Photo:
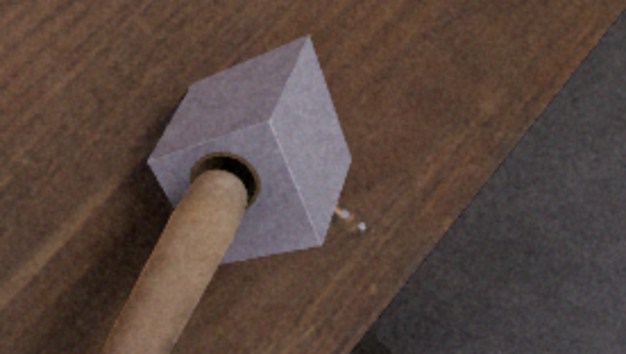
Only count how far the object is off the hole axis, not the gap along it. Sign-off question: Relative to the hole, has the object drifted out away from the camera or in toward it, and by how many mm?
In toward the camera, 4.4 mm

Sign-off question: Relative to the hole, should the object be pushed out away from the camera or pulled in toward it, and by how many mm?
Out away from the camera, 4.4 mm

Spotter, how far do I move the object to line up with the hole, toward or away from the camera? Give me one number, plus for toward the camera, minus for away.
-4.4 mm

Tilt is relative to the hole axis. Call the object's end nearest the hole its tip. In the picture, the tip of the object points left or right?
right
